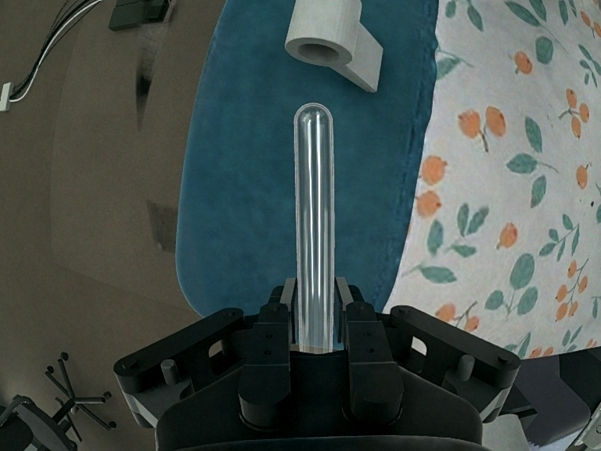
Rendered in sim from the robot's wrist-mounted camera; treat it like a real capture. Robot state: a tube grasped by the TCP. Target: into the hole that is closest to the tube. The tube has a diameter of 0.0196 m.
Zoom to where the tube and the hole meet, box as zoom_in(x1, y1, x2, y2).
zoom_in(200, 0, 500, 300)
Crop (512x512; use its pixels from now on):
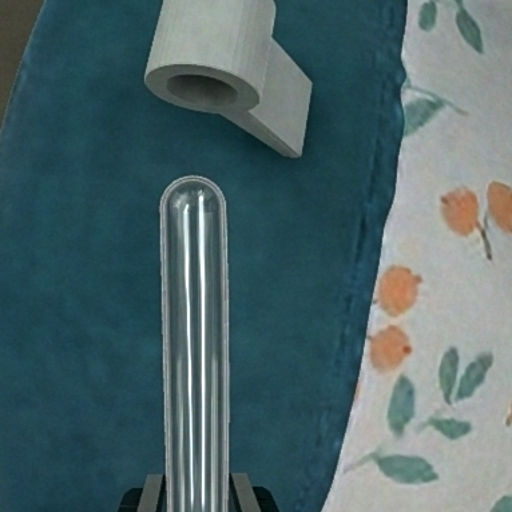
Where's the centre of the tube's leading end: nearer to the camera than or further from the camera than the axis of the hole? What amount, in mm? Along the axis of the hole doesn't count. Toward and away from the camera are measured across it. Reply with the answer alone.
7.7 mm nearer
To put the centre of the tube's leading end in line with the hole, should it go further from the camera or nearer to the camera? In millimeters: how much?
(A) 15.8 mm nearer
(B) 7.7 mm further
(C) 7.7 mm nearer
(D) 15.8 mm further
B
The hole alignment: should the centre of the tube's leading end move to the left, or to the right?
left
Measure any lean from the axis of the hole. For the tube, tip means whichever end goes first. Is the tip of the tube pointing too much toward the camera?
No
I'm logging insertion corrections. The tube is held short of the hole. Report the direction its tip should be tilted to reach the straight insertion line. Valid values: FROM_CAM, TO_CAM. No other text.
TO_CAM
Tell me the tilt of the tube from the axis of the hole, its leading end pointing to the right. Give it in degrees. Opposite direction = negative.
-12
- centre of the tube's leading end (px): (192, 177)
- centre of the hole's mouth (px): (202, 90)
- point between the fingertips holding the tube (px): (197, 508)
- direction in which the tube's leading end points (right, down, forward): [-0.02, -0.99, -0.17]
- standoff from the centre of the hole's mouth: 32.8 mm
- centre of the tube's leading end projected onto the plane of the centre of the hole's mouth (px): (211, 83)
